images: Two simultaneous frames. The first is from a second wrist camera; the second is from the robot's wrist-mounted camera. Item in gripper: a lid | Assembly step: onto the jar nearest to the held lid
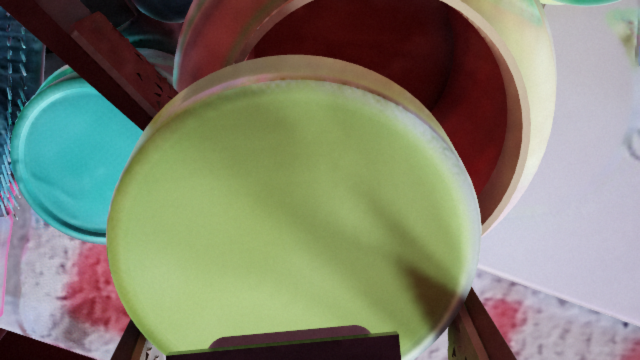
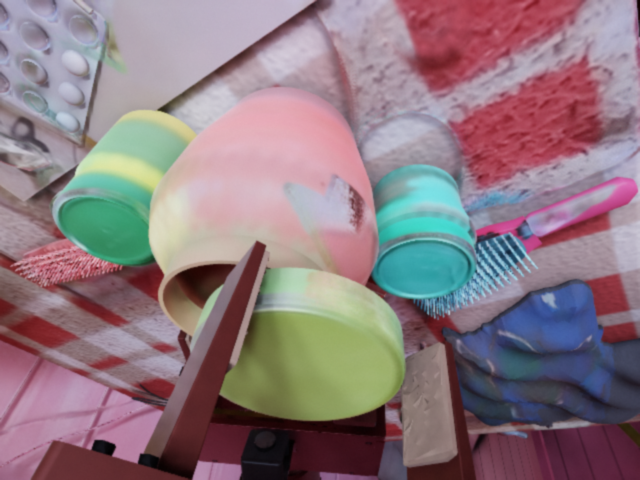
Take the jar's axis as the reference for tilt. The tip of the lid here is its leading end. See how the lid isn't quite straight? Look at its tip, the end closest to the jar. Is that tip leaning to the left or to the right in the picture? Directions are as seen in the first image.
Left
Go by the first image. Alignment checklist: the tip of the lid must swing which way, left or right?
right
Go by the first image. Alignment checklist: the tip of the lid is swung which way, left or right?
left
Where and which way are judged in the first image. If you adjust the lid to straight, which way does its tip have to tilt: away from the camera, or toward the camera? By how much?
Away from the camera, 6 degrees
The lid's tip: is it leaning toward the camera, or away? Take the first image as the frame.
toward
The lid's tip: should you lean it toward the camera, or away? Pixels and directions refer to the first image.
away
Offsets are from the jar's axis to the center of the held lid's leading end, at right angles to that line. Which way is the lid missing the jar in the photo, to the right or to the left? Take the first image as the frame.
It's missing it to the left.
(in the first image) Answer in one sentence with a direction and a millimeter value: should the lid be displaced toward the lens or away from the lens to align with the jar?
It should be displaced 17.4 mm toward the lens.
